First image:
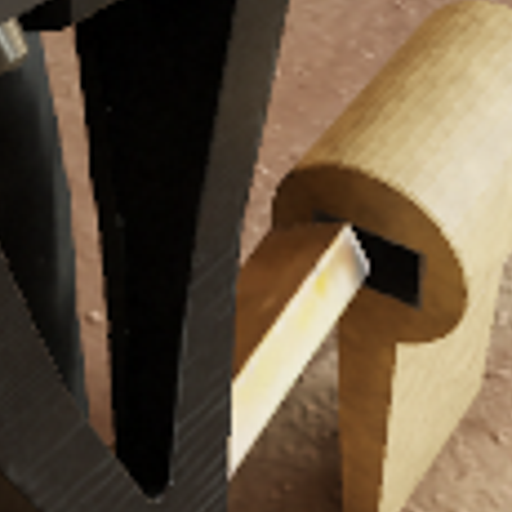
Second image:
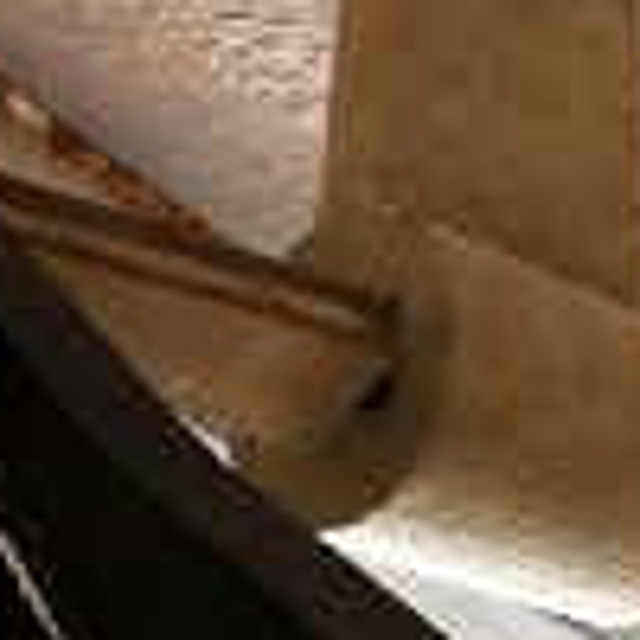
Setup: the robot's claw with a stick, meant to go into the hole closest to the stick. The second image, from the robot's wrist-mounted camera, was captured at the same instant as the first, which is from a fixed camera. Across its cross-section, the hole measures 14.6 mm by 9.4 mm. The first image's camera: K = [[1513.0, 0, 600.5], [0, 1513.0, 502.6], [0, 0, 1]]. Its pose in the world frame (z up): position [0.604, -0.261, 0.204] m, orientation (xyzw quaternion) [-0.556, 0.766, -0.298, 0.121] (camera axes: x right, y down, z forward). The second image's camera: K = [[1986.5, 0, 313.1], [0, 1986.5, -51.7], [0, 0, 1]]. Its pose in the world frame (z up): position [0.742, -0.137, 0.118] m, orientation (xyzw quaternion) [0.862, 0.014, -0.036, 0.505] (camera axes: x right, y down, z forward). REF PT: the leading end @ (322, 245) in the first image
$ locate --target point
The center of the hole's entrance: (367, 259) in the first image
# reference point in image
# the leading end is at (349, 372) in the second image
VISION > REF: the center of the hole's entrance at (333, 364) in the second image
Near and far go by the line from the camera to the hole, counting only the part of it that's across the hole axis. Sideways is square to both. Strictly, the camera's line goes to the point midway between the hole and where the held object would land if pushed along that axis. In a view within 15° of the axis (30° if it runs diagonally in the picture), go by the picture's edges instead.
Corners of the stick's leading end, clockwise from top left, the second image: (381, 290), (406, 356), (317, 454), (295, 386)
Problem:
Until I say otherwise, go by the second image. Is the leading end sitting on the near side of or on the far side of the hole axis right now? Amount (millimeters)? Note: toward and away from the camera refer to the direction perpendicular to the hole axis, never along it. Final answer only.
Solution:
5.4 mm to the near side
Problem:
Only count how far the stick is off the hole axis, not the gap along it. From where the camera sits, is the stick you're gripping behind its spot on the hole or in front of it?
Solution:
In front
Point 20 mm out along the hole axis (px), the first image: (286, 362)
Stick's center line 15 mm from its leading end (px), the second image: (200, 329)
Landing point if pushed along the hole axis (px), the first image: (333, 232)
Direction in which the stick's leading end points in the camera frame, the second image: [0.78, 0.34, 0.53]
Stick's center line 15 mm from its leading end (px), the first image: (268, 322)
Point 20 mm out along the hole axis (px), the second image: (151, 297)
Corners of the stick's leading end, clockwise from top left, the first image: (269, 225), (350, 217), (375, 264), (295, 271)
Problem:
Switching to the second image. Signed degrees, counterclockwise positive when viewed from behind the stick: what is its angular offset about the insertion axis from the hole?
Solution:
+29
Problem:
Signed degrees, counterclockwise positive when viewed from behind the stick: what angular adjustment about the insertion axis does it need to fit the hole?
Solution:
-29
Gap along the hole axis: 2.7 mm
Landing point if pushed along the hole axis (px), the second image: (373, 380)
